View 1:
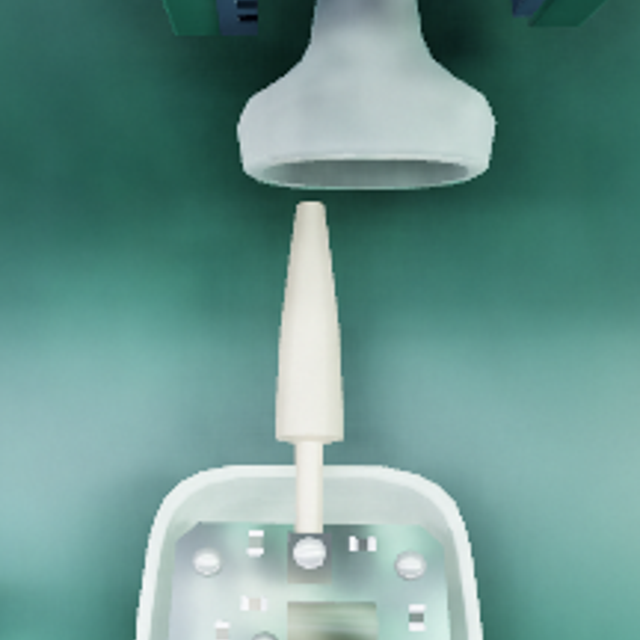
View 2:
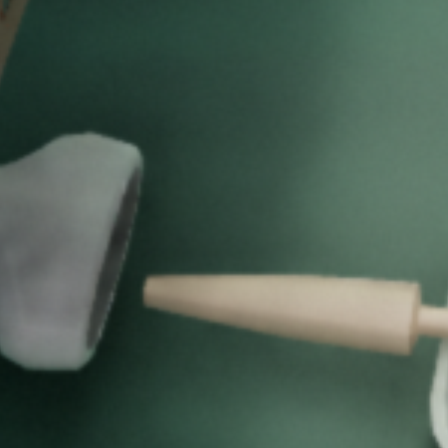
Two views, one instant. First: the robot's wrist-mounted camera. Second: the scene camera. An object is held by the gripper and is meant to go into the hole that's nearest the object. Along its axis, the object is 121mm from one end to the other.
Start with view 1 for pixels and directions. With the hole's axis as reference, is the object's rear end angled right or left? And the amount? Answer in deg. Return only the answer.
0°
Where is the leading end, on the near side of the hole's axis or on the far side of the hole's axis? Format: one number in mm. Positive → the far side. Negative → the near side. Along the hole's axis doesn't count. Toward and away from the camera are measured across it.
-2.8
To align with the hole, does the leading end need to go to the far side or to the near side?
far side
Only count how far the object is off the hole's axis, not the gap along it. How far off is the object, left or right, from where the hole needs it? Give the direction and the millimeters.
5.7 mm left
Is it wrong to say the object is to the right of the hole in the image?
Yes
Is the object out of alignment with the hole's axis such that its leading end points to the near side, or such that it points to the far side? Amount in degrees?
far side, 5°
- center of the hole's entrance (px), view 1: (364, 172)
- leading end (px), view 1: (310, 206)
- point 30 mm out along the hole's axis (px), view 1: (363, 452)
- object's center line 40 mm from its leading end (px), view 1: (308, 594)
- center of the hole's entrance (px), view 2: (112, 255)
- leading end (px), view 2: (146, 291)
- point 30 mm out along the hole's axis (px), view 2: (431, 308)
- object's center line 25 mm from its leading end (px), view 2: (419, 320)
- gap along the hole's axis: 4.4 mm
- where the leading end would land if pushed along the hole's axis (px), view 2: (98, 283)
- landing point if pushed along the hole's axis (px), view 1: (310, 164)
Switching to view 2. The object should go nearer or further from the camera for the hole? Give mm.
Further, 5.8 mm.
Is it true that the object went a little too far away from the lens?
No
